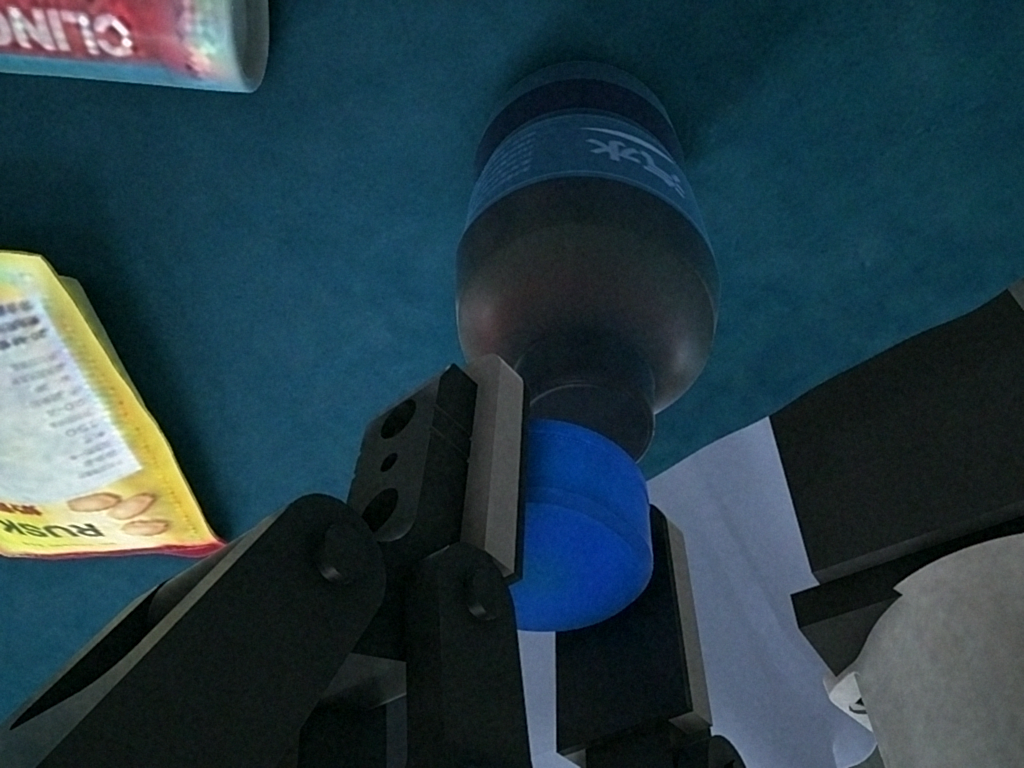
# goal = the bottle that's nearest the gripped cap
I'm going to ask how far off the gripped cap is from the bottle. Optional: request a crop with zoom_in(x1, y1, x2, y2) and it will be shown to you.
zoom_in(310, 110, 790, 590)
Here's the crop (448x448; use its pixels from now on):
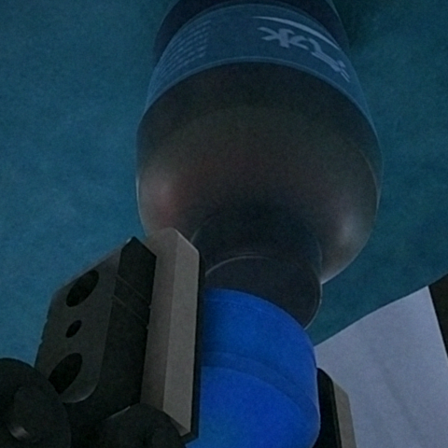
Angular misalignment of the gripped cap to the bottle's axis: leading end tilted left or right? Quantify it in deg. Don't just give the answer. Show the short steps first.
Leading end at (215, 359)
10 mm back along its center line: (215, 407)
If it were straight, that would be at (213, 405)
The difference has a component of 1.9 px right
At about 6.31 px/mm, that's 1.9 / 6.31 = 0.3 mm
Its back end leans asin(0.3 / 10) = 2° that way, so its leading end points left
=> left, 2 deg
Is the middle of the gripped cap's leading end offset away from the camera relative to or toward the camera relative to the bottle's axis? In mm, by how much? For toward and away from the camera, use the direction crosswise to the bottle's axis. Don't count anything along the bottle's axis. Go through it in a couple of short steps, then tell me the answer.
Leading end at (215, 359), bottle at (253, 303)
Gap along the axis ≈ 27.2 mm
Pushed straight on, it lands at (220, 259)
Its miss has a component of 43.0 px toward the camera
Scale that way ≈ 3.84 px/mm
Offset = 43.0 / 3.84 = 11.2 mm
=> toward, 11.2 mm
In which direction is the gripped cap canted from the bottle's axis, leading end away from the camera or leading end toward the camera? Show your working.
If it were straight, the gripped cap would be seen about 46° from end-on
It's seen about 49° from end-on
Its back end leans 49 - 46 = 3° away from the camera, so its leading end points toward the camera
=> toward
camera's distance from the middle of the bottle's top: 16.1 cm
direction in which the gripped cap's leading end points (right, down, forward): [0.03, -0.66, 0.75]
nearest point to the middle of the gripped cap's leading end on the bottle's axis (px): (254, 405)
